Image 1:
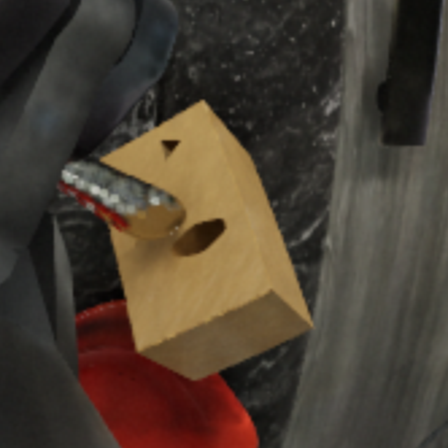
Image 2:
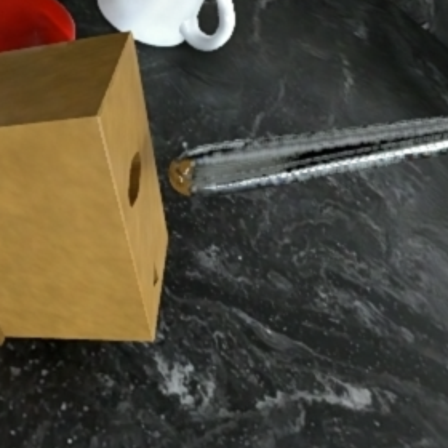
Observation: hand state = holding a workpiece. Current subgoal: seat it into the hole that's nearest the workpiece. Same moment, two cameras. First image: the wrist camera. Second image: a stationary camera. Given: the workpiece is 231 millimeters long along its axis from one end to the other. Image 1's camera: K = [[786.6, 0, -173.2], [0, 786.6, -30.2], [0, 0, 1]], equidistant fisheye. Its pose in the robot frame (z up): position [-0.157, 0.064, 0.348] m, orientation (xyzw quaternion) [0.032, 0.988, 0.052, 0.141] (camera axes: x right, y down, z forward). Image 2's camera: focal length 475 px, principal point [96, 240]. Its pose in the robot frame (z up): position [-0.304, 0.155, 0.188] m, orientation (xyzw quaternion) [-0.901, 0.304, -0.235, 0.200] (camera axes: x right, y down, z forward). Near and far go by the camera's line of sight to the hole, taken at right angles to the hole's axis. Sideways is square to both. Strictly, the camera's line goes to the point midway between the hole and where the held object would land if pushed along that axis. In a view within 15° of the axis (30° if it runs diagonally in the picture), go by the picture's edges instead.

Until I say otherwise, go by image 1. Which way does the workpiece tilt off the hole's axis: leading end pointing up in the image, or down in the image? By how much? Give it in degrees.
6° up
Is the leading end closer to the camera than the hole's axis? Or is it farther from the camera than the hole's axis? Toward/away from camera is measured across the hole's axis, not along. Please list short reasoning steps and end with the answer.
Image 1: leading end at [172, 227], hole at [198, 238]
Image 2: leading end at [169, 175], hole at [134, 178]
Let g be the gap along the axis, d the offset away from image 1's camera, and s the offset downward in image 1
s ≈ 3.2 mm
In image 1 it looks 9.8 mm out along the axis: 0.51 g + 0.86 d - 0.01 s = 9.8
In image 2 it looks 10.5 mm out along the axis: 0.98 g + 0.19 d + 0.1 s = 10.5
Solving: g = 9.2 mm, d = 6.0 mm
=> farther
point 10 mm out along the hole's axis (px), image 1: [187, 229]
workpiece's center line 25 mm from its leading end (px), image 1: [135, 207]
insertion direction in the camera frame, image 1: [0.70, 0.56, 0.43]
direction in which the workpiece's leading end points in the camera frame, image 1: [0.78, 0.49, 0.39]
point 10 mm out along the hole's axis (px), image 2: [168, 175]
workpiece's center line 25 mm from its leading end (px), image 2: [253, 162]
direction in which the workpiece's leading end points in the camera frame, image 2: [-0.97, 0.12, 0.23]
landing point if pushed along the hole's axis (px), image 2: [139, 177]
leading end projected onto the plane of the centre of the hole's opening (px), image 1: [182, 236]
